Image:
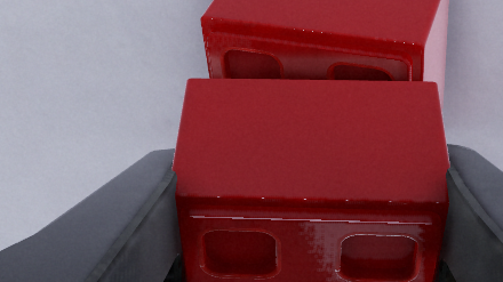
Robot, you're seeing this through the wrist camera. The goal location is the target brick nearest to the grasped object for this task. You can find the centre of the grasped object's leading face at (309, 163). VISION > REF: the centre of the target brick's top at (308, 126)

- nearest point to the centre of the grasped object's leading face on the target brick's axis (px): (293, 158)

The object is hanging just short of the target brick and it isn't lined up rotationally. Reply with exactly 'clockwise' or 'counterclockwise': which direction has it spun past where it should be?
clockwise

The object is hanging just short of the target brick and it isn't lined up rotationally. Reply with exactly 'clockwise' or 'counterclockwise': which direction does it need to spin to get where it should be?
counterclockwise

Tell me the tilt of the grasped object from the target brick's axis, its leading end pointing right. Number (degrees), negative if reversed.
-17

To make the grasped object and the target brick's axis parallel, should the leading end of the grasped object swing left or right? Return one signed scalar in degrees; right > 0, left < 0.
17
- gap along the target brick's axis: 6.7 mm
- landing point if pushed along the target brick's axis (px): (322, 131)
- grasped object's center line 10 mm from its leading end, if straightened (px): (285, 216)
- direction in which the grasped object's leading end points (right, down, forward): [0.08, -0.67, 0.74]
